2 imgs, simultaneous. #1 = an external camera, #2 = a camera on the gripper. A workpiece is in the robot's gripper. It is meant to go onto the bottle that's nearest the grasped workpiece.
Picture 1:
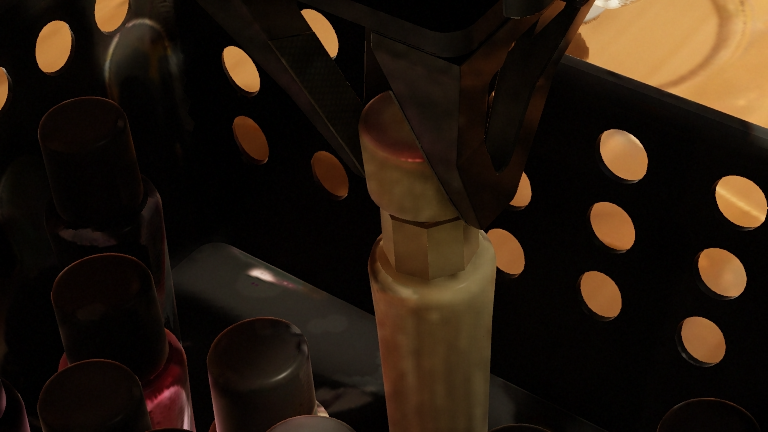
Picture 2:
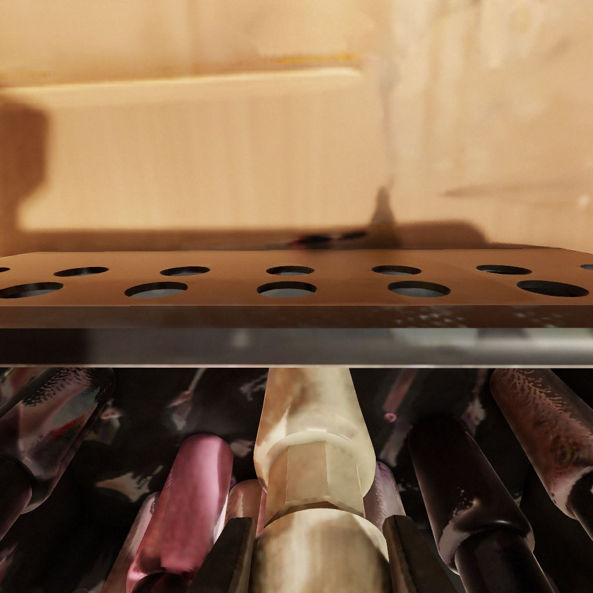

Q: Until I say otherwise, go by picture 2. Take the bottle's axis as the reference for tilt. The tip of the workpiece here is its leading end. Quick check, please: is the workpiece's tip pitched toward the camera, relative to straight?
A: Yes
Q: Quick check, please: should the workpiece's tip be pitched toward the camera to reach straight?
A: No
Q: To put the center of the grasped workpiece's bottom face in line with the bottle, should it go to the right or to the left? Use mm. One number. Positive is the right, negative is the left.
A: 0
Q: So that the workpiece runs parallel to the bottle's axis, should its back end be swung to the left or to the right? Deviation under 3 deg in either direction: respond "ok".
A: ok
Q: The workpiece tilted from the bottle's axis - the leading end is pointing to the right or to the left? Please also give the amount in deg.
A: Right, 0.3 deg
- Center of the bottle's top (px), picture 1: (428, 196)
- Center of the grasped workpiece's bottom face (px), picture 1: (428, 184)
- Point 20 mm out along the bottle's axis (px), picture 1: (424, 127)
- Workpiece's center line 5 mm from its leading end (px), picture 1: (427, 168)
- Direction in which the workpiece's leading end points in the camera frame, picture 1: [0.09, 0.72, 0.69]
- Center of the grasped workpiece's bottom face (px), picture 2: (319, 551)
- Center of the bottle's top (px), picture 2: (317, 535)
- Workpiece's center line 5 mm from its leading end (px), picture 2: (319, 576)
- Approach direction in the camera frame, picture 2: [0.02, -0.38, 0.92]
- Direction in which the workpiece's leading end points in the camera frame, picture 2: [0.02, -0.42, 0.91]
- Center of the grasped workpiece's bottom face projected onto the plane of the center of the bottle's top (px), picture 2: (318, 535)
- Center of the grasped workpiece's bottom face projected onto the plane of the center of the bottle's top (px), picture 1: (429, 196)
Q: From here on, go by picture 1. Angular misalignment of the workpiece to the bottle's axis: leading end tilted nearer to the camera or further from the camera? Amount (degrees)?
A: Further, 1.9 deg
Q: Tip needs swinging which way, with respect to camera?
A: Toward the camera.
